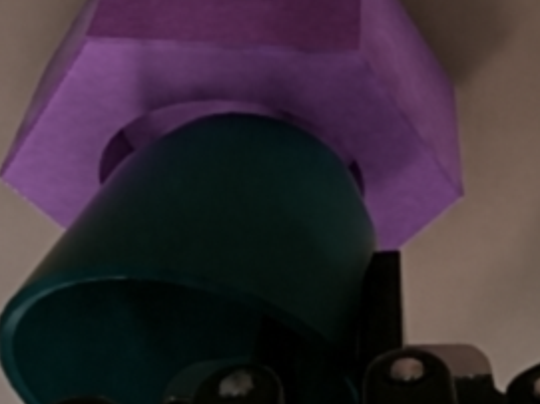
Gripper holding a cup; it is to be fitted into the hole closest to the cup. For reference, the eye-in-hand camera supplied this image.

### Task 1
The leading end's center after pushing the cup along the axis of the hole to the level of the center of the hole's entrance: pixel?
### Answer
(260, 168)

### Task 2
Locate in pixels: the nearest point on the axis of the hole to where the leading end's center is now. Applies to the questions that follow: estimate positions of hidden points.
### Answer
(229, 211)

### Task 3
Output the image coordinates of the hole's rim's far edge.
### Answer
(222, 260)

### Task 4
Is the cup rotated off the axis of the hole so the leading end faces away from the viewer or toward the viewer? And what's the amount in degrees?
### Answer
5° away

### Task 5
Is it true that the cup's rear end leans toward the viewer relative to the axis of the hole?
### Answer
Yes

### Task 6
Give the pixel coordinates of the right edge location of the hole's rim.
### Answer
(362, 204)

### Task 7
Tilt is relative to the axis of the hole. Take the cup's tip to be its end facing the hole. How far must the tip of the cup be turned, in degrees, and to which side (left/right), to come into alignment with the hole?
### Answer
9 degrees, left

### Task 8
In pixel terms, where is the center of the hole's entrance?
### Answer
(233, 188)

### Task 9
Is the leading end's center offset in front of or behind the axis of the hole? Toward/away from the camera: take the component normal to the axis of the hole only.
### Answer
In front

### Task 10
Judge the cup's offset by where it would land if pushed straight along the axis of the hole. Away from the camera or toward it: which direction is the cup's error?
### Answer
Toward the camera.

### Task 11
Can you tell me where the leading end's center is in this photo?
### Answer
(257, 190)

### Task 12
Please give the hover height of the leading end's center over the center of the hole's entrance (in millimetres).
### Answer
5.8

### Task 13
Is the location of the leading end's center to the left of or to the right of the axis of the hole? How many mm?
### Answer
5.1 mm right

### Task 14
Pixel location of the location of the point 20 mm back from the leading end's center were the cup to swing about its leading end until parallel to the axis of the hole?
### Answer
(244, 279)
